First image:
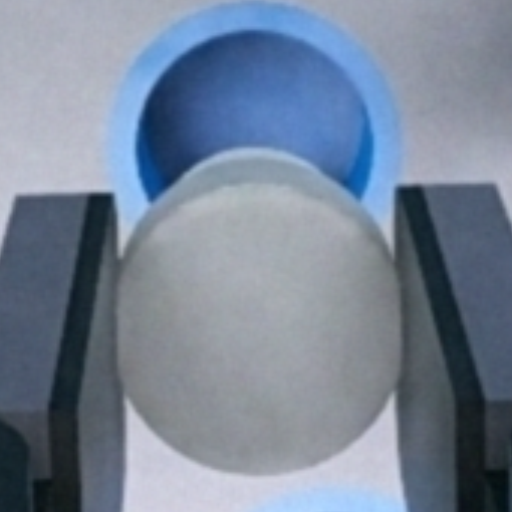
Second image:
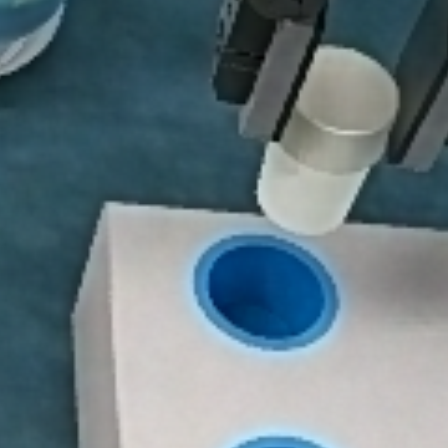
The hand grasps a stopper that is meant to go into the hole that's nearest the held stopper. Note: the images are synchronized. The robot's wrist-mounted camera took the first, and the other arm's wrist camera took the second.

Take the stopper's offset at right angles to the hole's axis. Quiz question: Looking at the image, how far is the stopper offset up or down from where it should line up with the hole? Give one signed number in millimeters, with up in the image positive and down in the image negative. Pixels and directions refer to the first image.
-3.3 mm
